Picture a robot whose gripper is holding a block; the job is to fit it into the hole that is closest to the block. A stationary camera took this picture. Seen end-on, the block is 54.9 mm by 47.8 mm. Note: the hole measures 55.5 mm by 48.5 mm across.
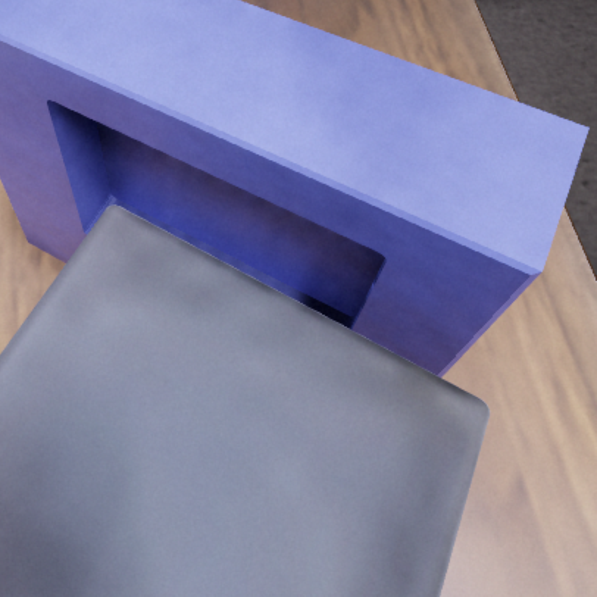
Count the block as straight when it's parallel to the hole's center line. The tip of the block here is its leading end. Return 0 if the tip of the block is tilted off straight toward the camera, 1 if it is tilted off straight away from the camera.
1
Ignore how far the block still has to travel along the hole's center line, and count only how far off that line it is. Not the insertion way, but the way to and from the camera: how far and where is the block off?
1 mm too close to the camera
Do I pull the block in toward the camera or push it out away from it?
Push it out away from the camera, 1 mm.
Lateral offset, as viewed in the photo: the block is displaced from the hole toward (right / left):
Right
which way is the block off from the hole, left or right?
right
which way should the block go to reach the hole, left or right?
left
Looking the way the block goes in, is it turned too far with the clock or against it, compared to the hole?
With it
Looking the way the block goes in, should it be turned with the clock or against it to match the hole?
Against it
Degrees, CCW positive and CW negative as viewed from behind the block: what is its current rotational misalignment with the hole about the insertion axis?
-4°
